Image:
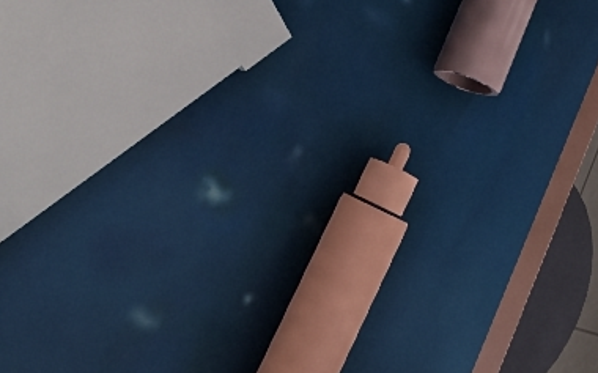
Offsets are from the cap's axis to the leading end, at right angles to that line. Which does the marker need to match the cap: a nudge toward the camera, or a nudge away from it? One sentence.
It needs a nudge away from the camera.
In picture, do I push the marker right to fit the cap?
Yes
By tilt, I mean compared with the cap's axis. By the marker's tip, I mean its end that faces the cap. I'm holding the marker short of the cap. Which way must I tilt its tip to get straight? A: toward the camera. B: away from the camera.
A
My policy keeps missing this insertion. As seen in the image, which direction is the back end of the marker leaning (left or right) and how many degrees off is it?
Left, 3 degrees
